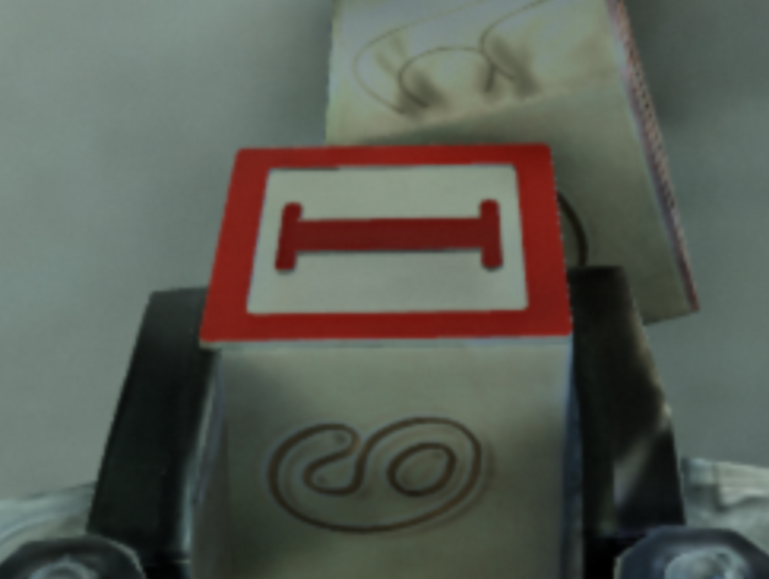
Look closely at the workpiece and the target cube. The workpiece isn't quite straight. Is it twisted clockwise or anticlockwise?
clockwise
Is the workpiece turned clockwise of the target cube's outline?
Yes.
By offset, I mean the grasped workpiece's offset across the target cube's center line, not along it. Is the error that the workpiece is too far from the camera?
Yes
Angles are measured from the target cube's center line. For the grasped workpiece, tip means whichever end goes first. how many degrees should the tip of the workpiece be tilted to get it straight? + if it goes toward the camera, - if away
+5°
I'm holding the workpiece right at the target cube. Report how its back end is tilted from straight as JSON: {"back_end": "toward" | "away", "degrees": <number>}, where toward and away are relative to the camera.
{"back_end": "toward", "degrees": 5}
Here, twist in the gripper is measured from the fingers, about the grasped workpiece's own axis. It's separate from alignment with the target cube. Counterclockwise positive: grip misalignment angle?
-2°
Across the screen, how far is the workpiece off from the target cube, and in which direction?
12.3 mm to the left
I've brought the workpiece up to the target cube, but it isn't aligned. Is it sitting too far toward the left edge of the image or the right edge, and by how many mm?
The left edge, 12.3 mm
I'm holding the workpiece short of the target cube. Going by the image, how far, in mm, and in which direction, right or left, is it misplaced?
12.3 mm, left
